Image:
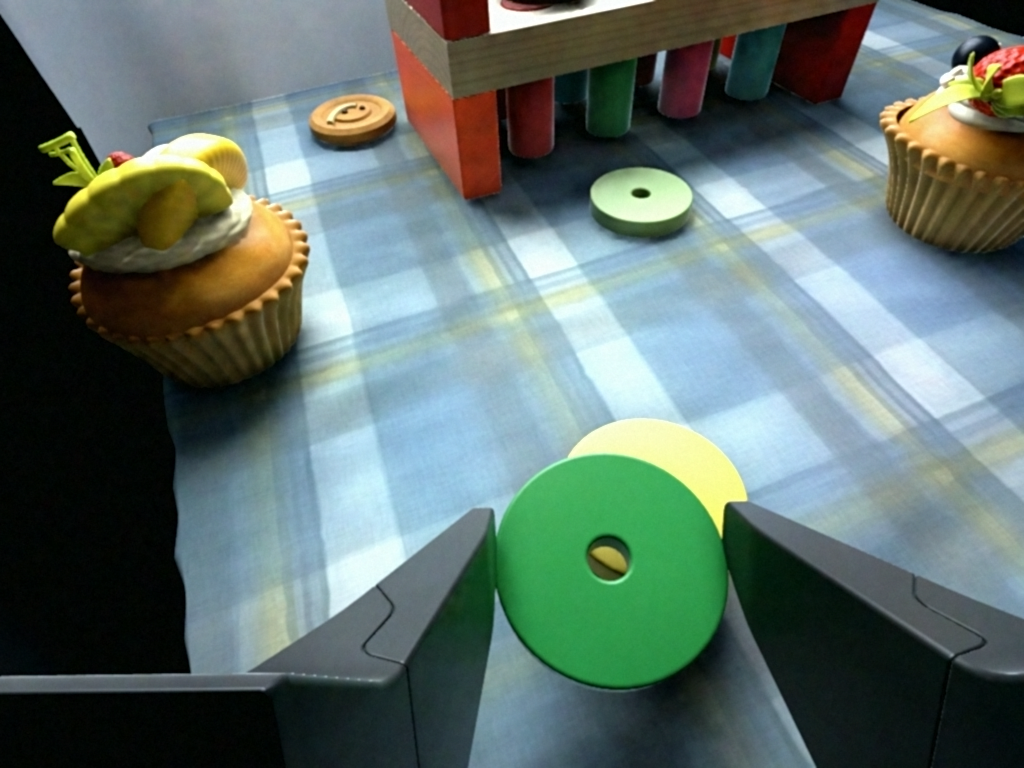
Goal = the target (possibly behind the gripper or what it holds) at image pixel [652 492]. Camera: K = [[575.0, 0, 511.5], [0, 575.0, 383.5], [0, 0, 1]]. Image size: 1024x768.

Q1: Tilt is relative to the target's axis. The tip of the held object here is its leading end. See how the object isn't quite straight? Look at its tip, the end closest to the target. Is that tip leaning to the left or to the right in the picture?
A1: Left
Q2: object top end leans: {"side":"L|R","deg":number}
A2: {"side":"R","deg":2.5}
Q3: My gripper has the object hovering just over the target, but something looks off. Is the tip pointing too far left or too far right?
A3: Too far left.
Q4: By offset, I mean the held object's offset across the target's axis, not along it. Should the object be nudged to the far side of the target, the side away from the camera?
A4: Yes
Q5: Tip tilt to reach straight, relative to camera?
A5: 9.6° toward the camera.
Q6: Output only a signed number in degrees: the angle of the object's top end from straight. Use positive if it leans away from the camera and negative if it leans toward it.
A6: -9.6
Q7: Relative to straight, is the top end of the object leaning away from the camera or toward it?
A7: It leans 9.6 degrees toward the camera.
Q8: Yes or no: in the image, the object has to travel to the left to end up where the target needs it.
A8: No
